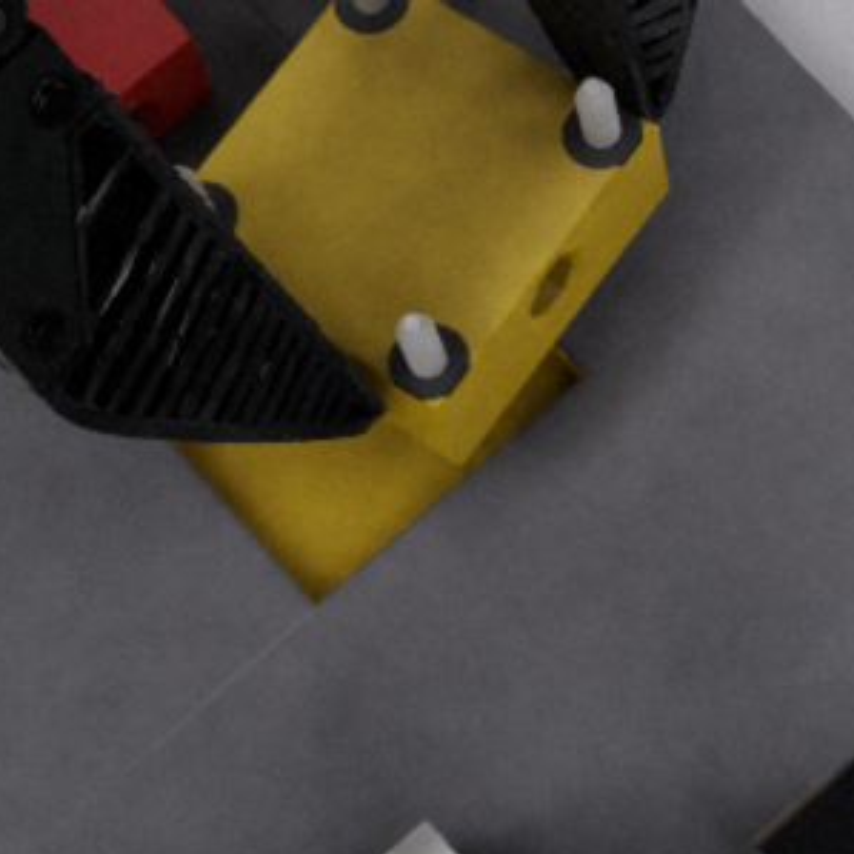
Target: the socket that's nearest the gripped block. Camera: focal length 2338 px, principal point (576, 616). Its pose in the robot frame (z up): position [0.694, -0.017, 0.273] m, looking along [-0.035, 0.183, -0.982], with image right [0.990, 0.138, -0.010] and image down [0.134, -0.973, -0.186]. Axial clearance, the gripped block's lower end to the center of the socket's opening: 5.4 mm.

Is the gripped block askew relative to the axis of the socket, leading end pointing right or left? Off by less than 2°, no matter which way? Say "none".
right
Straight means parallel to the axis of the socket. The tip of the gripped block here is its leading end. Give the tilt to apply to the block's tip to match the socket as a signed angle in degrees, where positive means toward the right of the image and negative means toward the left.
-4.3°
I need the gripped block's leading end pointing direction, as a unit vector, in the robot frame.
[0.13, -0.10, -0.99]
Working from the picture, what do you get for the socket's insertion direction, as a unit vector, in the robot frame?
[0.00, 0.00, -1.00]
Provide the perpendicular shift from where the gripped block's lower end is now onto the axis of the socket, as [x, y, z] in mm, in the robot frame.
[-10.4, -15.3, 0.0]
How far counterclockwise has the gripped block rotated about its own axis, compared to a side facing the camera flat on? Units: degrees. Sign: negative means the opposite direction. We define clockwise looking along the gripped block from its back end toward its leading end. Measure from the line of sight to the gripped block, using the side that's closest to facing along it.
+33.4
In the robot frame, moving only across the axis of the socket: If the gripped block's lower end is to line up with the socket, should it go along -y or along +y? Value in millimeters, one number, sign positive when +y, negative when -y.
-15.3
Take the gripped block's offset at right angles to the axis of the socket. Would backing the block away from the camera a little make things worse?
Yes
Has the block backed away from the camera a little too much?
Yes
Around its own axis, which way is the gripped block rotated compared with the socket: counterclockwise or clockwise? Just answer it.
counterclockwise
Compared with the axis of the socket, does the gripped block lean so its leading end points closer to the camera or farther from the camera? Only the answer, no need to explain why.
closer
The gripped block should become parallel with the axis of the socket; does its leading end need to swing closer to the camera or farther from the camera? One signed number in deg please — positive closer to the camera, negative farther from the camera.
-8.4
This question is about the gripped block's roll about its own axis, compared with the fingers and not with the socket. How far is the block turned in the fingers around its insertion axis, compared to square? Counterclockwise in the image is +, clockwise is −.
6.9°
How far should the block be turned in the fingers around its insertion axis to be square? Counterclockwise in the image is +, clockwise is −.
-6.9°
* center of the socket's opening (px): (335, 358)
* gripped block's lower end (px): (427, 244)
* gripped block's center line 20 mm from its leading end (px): (397, 171)
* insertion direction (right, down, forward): [0.01, 0.19, 0.98]
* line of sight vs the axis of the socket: 18.2°
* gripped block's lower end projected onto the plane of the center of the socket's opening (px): (430, 258)
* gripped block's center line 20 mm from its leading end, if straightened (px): (415, 188)
